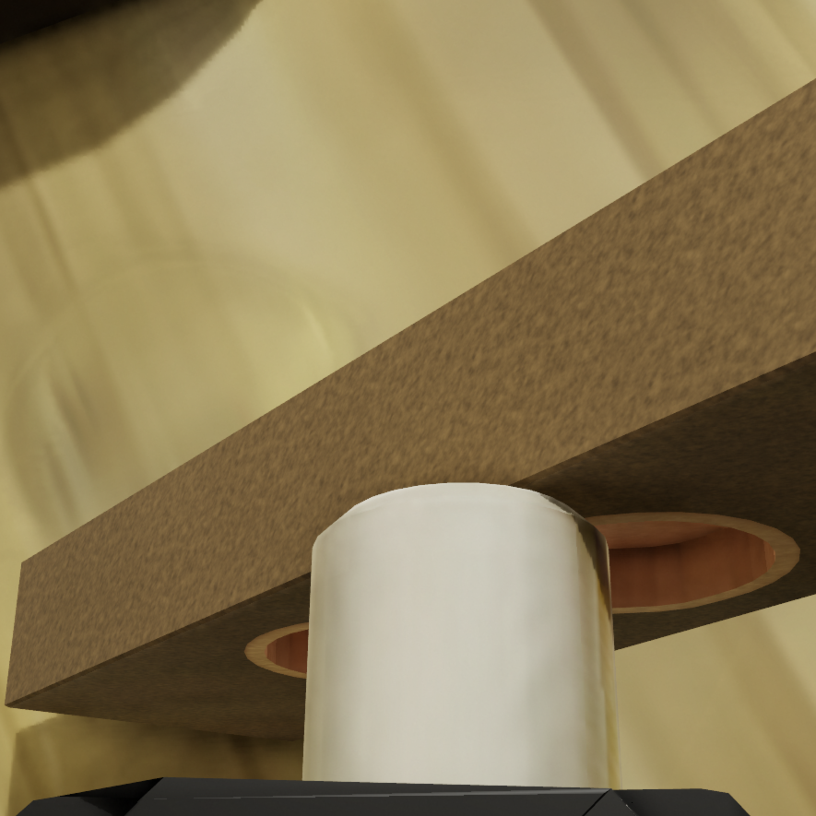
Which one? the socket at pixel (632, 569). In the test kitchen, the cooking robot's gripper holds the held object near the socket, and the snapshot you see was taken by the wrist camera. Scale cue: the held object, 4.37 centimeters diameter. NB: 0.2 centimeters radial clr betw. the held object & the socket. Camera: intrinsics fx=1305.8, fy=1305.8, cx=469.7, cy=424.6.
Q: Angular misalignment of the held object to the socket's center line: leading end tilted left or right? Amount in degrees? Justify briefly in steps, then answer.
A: Leading end at [460, 528]
30 mm back along its center line: [461, 728]
If it were straight, that would be at [464, 729]
The difference has a component of 2.6 px left
At about 7.07 px/mm, that's 2.6 / 7.07 = 0.4 mm
Its tail end leans asin(0.4 / 30) = 1° that way, so its leading end points right
=> 1° right
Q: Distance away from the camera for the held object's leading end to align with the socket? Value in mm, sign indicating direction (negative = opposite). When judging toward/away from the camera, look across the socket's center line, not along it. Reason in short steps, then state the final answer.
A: Leading end at [460, 528], socket at [632, 569]
Gap along the axis ≈ 1.4 mm
Pushed straight in, it lands at [460, 519]
Its miss has a component of 57.2 px closer to the camera
Scale that way ≈ 1.98 px/mm
Offset = 57.2 / 1.98 = 28.9 mm
=> +28.9
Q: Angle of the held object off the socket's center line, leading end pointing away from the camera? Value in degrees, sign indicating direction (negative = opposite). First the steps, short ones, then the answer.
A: Leading end at [460, 528]
30 mm back along its center line: [461, 728]
If it were straight, that would be at [464, 729]
The difference has a component of 1.0 px closer to the camera
At about 1.46 px/mm, that's 1.0 / 1.46 = 0.7 mm
Its tail end leans asin(0.7 / 30) = 1° that way, so its leading end points farther from the camera
=> +1
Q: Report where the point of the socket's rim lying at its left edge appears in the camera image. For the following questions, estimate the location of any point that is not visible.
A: [489, 575]
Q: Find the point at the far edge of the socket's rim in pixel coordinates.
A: [626, 608]
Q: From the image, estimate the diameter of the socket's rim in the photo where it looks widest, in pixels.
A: 284
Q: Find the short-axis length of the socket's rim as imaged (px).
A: 85
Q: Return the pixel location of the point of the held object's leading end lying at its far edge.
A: [469, 570]
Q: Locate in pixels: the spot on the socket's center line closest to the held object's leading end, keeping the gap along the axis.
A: [632, 577]
